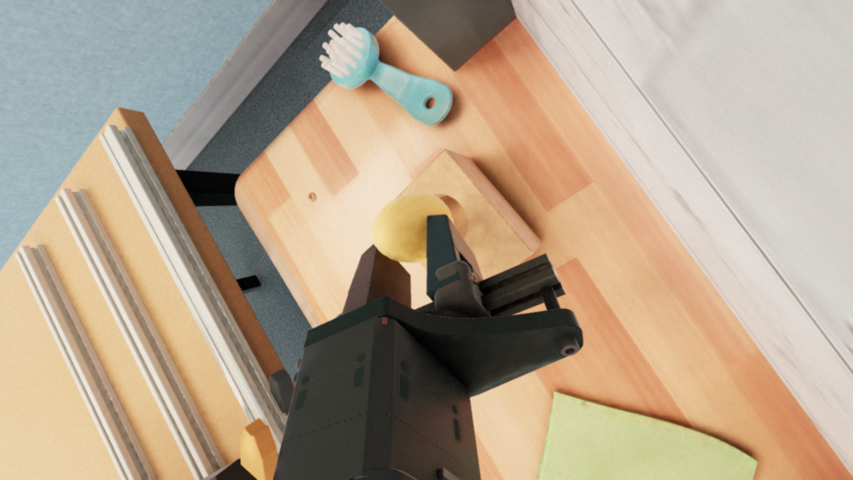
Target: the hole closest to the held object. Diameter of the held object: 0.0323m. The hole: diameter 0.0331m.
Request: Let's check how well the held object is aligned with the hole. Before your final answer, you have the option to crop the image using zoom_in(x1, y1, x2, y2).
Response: zoom_in(330, 140, 520, 330)
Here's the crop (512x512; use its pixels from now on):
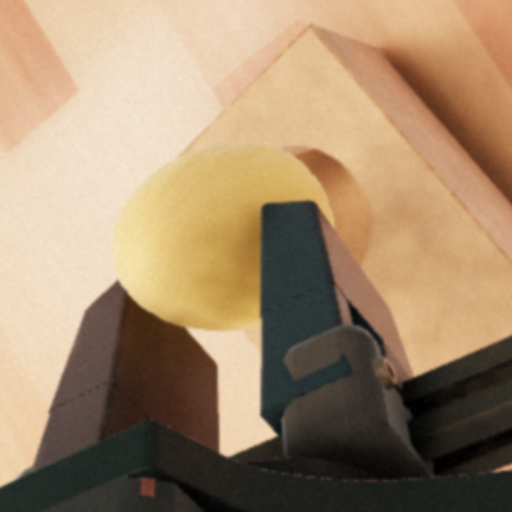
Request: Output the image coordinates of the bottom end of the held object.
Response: (246, 233)
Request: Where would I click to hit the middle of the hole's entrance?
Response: (292, 226)
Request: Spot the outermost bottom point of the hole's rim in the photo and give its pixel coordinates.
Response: (307, 305)
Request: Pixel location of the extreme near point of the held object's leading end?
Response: (334, 217)
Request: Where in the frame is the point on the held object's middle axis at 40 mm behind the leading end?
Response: (152, 251)
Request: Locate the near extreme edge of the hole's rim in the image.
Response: (369, 212)
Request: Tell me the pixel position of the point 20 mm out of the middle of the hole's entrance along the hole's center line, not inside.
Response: (256, 232)
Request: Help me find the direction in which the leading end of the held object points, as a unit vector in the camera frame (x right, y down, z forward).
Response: [0.32, -0.09, 0.94]
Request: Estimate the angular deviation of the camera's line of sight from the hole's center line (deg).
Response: 20°
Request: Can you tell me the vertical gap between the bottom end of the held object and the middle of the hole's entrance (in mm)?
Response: 32.0 mm
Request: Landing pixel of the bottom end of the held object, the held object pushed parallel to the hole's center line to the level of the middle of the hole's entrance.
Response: (306, 223)
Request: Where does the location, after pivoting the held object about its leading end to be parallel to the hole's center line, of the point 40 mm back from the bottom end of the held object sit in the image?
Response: (138, 253)
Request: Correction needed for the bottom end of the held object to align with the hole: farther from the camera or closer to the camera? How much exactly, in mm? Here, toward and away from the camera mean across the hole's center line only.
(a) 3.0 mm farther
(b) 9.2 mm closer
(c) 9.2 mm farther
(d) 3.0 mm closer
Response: a
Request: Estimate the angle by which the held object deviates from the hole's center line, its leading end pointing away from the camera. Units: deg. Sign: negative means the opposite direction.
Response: 3
